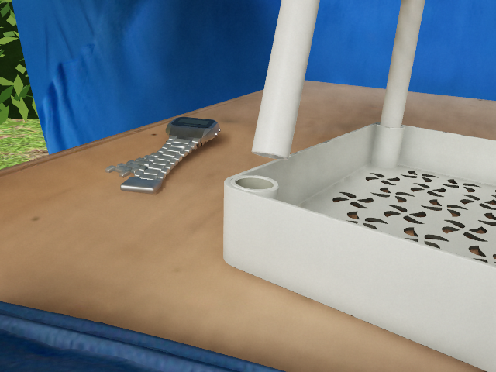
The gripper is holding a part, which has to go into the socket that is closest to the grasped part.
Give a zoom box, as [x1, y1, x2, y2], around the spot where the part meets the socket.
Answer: [160, 50, 370, 260]
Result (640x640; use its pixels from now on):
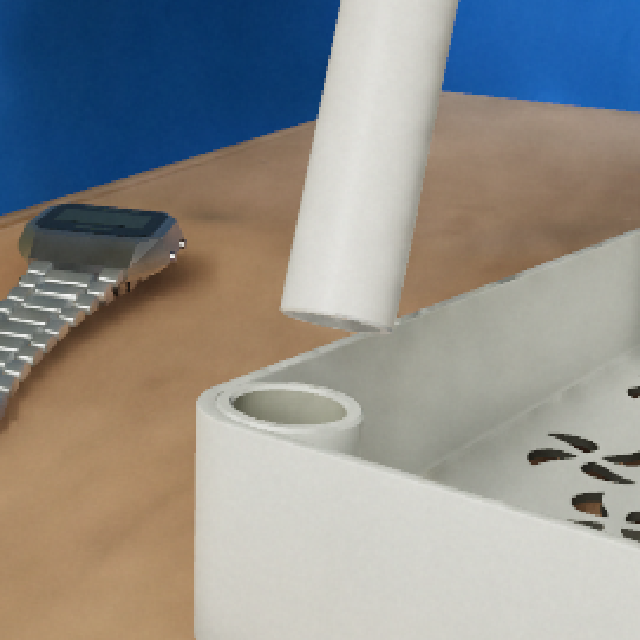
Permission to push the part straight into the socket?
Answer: Not yet. Swing the part's top 6 degrees left and 21 degrees towards the camera, pivoting on its bottom. Move the part 4.2 mm left and 0.8 mm away from the camera. Then guide it straight in.
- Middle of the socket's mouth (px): (290, 404)
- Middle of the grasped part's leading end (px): (336, 323)
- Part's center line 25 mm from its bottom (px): (382, 90)
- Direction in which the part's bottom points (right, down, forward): [-0.19, 0.98, -0.04]
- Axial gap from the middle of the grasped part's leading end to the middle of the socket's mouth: 9.7 mm
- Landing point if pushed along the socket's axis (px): (328, 410)
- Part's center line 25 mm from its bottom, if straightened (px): (358, 78)
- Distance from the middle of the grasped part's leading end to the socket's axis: 4.2 mm
